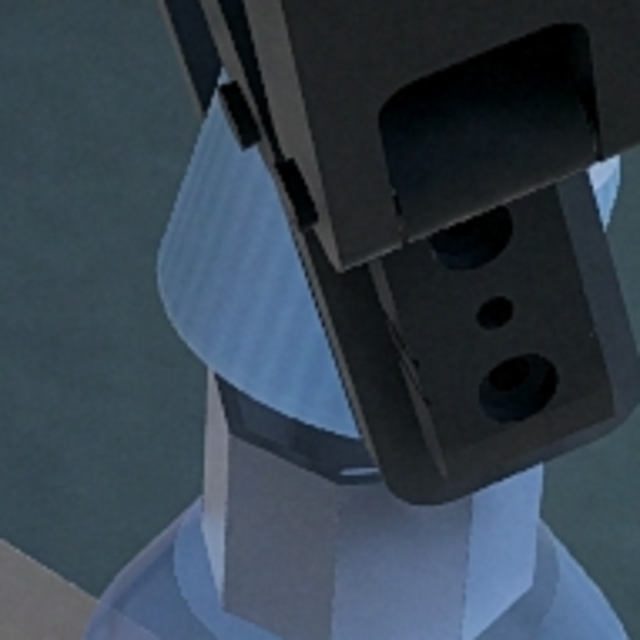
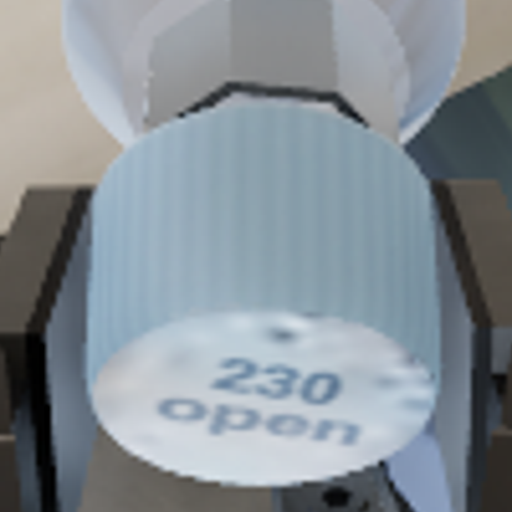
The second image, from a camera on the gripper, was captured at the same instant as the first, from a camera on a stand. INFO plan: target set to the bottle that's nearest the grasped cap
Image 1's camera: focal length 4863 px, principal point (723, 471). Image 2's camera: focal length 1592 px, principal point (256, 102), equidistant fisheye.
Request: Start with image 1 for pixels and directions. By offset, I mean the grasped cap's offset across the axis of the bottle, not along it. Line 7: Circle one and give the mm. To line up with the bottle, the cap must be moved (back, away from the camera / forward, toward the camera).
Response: Back, away from the camera, 1.3 mm
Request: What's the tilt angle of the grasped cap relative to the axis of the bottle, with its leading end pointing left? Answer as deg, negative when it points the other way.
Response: 12.8
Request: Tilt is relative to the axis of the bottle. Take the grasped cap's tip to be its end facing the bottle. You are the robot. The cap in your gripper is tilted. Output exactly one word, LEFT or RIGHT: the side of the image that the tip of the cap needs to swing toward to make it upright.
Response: RIGHT
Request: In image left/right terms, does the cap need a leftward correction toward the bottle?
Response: No
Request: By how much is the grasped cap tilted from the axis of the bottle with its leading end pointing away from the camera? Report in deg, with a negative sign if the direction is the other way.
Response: -4.0
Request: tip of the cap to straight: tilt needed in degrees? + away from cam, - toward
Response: +4.0°
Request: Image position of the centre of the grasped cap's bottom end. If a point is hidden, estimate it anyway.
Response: (355, 326)
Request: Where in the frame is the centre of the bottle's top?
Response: (378, 382)
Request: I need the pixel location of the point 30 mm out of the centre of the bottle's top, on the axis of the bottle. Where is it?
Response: (398, 76)
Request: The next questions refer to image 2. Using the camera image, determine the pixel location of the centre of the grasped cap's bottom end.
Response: (263, 212)
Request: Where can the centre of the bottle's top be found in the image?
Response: (267, 192)
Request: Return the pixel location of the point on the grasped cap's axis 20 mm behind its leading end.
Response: (263, 384)
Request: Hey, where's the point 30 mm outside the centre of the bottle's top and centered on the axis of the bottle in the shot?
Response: (271, 399)
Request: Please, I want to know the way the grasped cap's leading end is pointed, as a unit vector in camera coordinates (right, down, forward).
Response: [0.00, -0.75, 0.67]
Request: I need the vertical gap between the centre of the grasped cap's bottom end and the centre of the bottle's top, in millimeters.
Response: 6.5 mm
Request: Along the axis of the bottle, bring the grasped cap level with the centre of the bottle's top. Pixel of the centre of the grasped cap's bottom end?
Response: (262, 173)
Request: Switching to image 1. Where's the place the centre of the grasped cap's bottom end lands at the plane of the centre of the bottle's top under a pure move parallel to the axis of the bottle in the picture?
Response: (351, 389)
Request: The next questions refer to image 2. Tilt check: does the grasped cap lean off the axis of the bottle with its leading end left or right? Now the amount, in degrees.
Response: Right, 0.8°
